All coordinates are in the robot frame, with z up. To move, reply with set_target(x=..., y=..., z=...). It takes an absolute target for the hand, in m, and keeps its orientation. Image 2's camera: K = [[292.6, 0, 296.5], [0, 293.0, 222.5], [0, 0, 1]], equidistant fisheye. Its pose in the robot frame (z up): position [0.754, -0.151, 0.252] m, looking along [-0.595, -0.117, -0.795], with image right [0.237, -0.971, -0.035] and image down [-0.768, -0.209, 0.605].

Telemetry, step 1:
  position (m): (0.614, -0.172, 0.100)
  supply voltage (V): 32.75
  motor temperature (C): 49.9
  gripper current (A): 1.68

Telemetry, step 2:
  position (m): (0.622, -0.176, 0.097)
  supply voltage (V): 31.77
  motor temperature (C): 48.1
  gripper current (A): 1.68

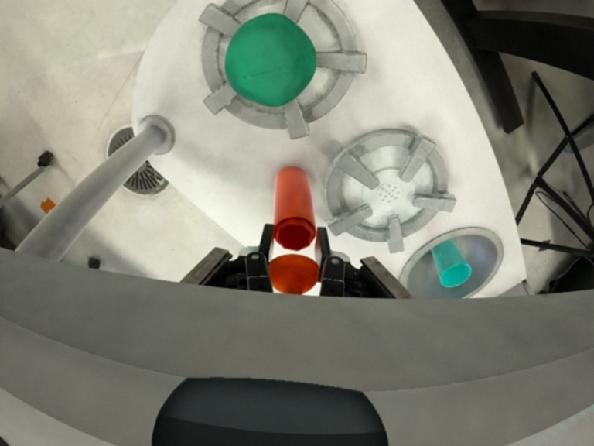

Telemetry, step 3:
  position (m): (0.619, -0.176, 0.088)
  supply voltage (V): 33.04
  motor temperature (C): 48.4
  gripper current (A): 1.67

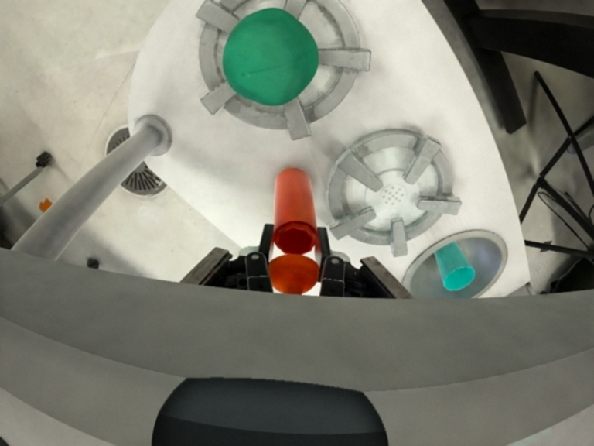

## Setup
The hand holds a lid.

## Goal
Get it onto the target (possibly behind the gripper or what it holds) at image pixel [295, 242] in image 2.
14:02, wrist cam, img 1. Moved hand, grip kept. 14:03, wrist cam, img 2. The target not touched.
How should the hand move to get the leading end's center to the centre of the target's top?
set_target(x=0.616, y=-0.177, z=0.055)

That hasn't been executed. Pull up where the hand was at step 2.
(0.622, -0.176, 0.097)
